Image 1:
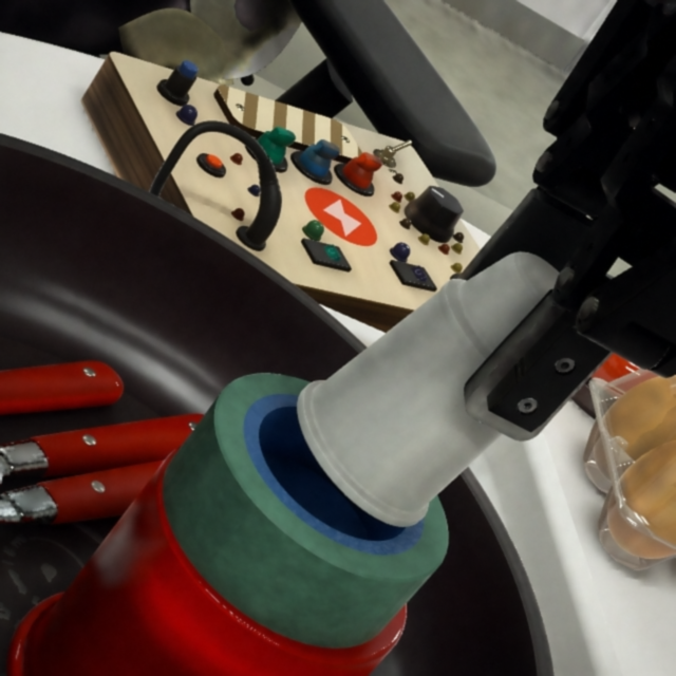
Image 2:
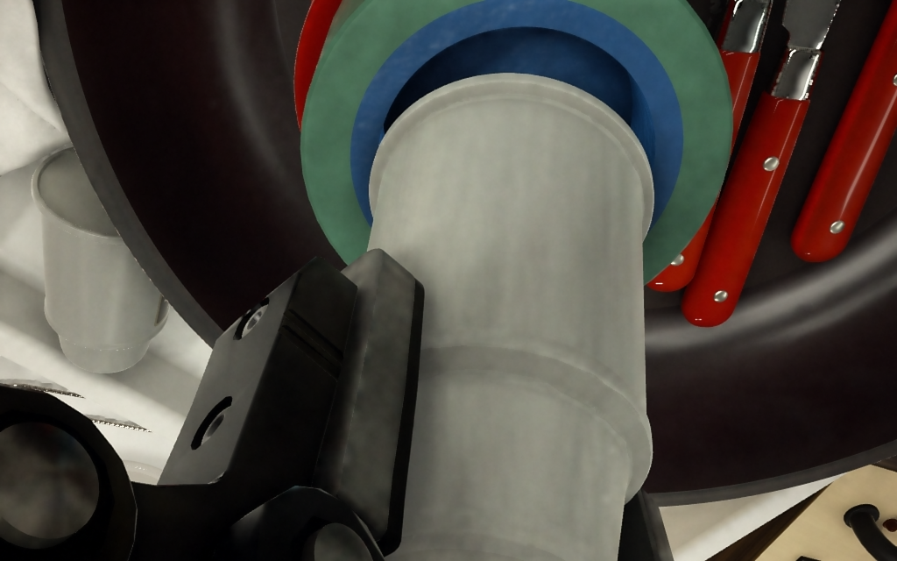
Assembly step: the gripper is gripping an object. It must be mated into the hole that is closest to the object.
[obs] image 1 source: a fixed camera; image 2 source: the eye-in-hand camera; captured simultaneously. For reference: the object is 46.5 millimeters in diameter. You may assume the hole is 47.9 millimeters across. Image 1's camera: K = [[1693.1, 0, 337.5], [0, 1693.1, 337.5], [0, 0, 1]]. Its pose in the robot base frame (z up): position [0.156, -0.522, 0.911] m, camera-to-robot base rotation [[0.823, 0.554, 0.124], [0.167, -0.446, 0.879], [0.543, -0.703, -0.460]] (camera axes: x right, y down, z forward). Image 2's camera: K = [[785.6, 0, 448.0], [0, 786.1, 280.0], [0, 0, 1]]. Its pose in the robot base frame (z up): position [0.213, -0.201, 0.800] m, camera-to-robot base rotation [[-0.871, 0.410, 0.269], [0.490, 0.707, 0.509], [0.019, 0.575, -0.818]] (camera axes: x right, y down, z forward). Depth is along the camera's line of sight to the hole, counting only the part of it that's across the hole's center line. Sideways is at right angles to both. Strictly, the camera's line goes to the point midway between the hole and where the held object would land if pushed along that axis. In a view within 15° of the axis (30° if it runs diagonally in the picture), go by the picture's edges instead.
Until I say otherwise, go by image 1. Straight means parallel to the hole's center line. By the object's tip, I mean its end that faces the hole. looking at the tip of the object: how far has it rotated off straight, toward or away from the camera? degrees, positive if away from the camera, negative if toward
-5°
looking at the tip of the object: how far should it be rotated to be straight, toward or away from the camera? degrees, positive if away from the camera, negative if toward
+5°
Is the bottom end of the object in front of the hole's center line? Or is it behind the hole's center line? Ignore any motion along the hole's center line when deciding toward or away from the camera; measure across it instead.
Behind
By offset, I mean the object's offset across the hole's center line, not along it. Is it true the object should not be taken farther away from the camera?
Yes
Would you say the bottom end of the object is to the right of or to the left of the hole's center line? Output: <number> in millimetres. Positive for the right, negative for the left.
2.4
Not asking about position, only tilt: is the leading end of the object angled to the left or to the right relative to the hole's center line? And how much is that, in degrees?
Left, 9°
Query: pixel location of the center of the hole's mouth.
[335, 471]
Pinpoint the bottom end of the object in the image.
[360, 455]
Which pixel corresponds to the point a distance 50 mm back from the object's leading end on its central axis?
[496, 339]
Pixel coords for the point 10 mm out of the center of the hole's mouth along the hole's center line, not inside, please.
[355, 446]
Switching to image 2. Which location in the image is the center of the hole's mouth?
[516, 165]
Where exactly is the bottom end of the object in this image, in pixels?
[509, 199]
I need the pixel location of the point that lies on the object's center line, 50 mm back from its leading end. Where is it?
[486, 447]
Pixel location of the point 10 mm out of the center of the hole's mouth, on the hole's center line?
[521, 193]
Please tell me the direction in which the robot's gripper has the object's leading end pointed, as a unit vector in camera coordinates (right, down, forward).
[0.11, -0.67, 0.73]
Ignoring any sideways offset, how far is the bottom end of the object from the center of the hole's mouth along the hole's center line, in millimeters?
7.8 mm
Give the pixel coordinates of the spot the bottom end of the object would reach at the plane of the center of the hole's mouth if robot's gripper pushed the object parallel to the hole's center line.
[505, 177]
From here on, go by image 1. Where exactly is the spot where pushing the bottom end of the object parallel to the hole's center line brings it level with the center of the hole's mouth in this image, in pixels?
[344, 475]
